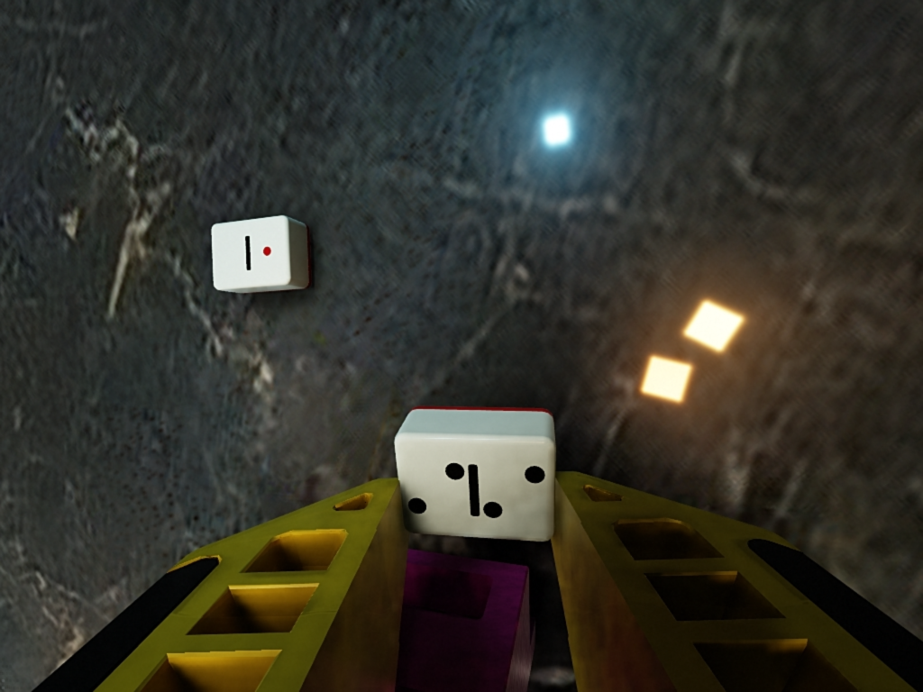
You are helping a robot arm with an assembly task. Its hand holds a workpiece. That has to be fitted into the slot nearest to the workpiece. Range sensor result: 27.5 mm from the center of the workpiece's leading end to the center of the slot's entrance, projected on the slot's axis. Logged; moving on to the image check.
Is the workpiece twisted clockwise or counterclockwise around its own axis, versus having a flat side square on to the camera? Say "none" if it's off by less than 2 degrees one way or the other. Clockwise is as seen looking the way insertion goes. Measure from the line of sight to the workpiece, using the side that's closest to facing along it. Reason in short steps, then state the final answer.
Across its leading end, its midline runs from (411, 513) to (552, 521)
Square to the camera, that would run from (409, 519) to (551, 514)
So it's rolled about 8° clockwise
So: clockwise
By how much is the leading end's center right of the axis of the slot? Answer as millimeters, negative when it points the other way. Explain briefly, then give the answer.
Leading end at (480, 517), slot at (428, 587)
Gap along the axis ≈ 27.5 mm
Pushed straight in, it lands at (484, 630)
Its miss has a component of 53.4 px right
Scale that way ≈ 4.36 px/mm
Offset = 53.4 / 4.36 = 12.2 mm
So: 12.2
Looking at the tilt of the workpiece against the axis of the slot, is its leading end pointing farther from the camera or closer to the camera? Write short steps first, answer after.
Leading end at (480, 517)
20 mm back along its center line: (476, 428)
If it were straight, that would be at (476, 424)
The difference has a component of 3.5 px closer to the camera
At about 2.1 px/mm, that's 3.5 / 2.1 = 1.7 mm
Its back end leans asin(1.7 / 20) = 5° that way, so its leading end points farther from the camera
So: farther
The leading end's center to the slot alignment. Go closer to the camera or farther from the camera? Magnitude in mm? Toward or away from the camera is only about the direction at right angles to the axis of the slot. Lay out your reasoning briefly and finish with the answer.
Leading end at (480, 517), slot at (428, 587)
Gap along the axis ≈ 27.5 mm
Pushed straight in, it lands at (484, 630)
Its miss has a component of 47.8 px closer to the camera
Scale that way ≈ 3.37 px/mm
Offset = 47.8 / 3.37 = 14.2 mm
So: farther, 14.2 mm
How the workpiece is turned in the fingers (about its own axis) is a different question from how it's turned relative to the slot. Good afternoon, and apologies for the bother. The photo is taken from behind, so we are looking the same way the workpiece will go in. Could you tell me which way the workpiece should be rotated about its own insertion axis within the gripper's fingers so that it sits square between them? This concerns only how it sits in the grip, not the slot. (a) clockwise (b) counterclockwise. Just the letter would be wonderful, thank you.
b
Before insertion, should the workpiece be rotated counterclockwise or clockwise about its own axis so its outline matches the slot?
clockwise
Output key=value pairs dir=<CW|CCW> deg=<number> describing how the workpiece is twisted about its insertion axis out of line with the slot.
dir=CCW deg=6
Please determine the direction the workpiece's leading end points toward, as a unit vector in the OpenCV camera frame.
[0.05, 0.95, 0.30]
